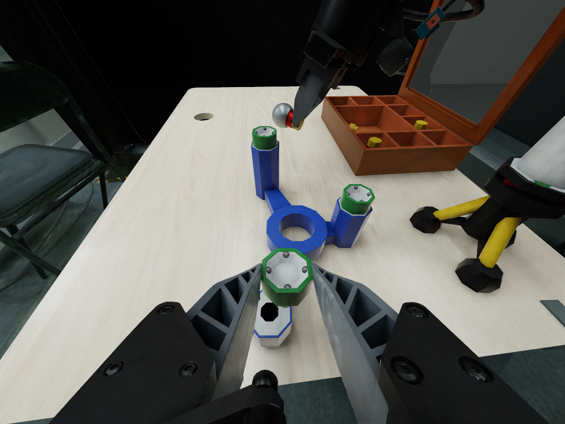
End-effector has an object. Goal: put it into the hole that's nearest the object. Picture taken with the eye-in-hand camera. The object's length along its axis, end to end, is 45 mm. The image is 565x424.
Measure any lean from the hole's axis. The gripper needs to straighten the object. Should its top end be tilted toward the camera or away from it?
toward
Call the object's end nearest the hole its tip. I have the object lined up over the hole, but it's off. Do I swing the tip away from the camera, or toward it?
Away from the camera.
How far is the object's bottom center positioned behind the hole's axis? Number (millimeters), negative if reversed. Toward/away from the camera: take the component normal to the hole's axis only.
1.2
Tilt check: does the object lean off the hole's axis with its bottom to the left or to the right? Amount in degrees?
0.0 deg
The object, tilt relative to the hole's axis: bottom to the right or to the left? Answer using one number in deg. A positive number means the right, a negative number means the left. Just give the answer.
0.0
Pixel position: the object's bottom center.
[285, 301]
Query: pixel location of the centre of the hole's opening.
[269, 311]
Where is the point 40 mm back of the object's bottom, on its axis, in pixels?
[286, 272]
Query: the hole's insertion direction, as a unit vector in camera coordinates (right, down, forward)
[-0.02, 0.68, 0.73]
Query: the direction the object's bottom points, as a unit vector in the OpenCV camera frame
[-0.01, 0.74, 0.67]
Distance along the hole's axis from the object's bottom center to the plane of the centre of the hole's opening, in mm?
Unclear from this far: roughly 14 to 33 mm. A closer look would settle it.
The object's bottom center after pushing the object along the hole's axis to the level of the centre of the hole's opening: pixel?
[284, 309]
